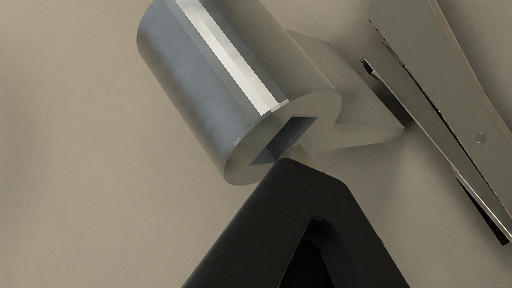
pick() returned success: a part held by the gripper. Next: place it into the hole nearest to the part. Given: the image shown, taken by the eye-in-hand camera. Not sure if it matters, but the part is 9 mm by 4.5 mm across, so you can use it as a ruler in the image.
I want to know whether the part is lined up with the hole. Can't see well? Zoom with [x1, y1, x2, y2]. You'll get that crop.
[210, 70, 340, 200]
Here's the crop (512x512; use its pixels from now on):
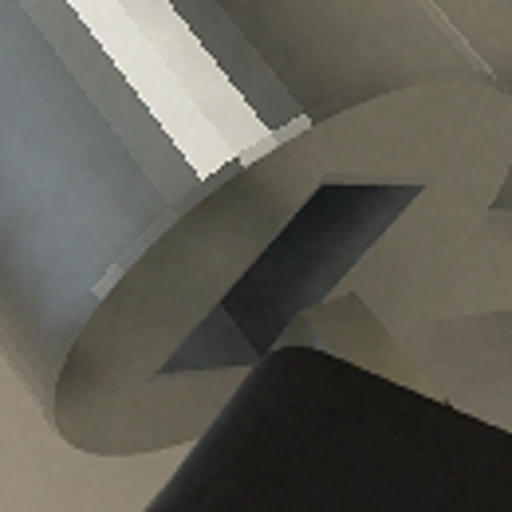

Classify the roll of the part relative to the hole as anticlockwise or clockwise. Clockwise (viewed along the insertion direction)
Anticlockwise

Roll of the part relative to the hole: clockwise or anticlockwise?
Anticlockwise
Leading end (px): [282, 358]

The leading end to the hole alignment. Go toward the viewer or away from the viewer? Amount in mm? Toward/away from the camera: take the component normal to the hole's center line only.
Toward, 3.5 mm

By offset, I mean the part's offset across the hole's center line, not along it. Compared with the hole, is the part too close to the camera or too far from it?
Too far
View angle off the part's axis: 74°

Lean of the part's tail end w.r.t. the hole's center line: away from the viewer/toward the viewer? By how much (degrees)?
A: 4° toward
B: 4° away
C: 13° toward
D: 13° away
B

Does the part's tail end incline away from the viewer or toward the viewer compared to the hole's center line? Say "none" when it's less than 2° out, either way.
Away

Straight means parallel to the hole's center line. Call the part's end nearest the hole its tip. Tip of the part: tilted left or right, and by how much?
Left by 3°

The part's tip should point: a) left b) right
b
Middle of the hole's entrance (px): [291, 279]
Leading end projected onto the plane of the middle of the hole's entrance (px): [263, 332]
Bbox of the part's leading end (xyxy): [212, 291, 354, 423]

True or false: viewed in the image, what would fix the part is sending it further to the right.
True
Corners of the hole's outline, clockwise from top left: [322, 183], [426, 185], [265, 364], [156, 374]
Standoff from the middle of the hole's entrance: 1.8 mm
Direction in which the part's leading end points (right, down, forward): [-0.60, -0.73, 0.33]
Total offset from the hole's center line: 4.4 mm
